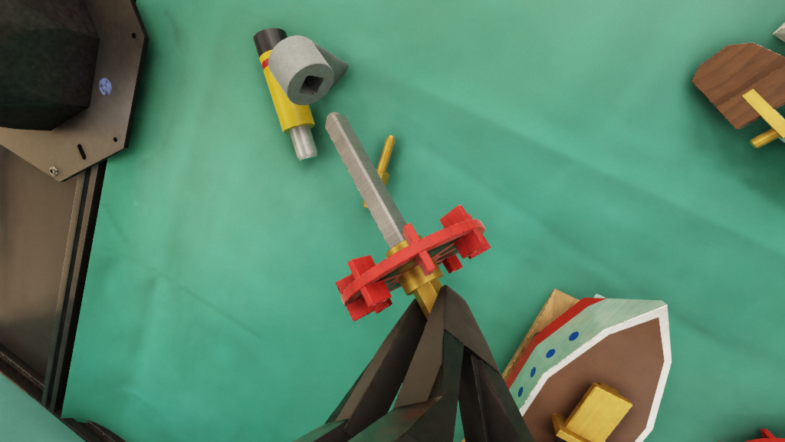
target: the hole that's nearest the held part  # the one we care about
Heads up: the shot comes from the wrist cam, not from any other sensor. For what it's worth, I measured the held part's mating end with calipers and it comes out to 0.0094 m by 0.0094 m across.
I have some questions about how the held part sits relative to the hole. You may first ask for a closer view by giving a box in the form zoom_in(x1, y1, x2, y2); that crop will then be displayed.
zoom_in(260, 50, 400, 190)
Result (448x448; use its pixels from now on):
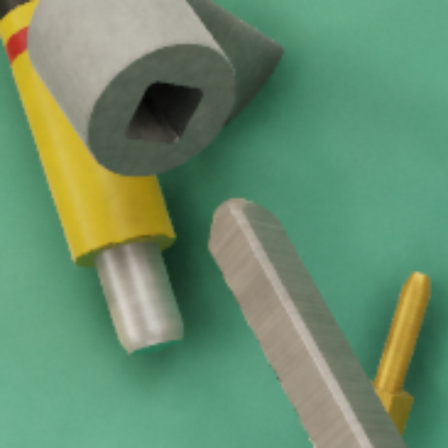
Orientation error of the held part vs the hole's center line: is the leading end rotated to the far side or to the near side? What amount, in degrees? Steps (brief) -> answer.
If it were straight, the held part would be seen about 57° from end-on
It's seen about 53° from end-on
Its back end leans 57 - 53 = 4° to the near side, so its leading end points to the far side
Answer: Far side, 4 degrees
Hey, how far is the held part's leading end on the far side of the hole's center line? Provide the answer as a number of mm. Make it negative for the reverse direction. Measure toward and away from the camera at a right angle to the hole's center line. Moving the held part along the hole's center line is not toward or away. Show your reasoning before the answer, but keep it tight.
Leading end at (231, 211), hole at (164, 113)
Gap along the axis ≈ 20.4 mm
Pushed straight in, it lands at (167, 120)
Its miss has a component of 7.4 px to the far side
Scale that way ≈ 4.16 px/mm
Offset = 7.4 / 4.16 = 1.8 mm
Answer: 1.8
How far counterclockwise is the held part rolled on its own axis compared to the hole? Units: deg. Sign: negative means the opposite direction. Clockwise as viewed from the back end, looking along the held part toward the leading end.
-3
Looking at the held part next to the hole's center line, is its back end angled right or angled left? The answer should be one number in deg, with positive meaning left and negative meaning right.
5
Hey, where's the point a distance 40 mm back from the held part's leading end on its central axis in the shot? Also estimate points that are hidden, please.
(341, 412)
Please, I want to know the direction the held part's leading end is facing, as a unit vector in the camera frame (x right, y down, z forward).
[-0.46, -0.84, 0.29]
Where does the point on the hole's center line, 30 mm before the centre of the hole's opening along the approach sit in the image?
(259, 251)
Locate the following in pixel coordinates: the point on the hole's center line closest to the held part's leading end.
(228, 206)
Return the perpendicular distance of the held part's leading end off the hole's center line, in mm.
1.8 mm
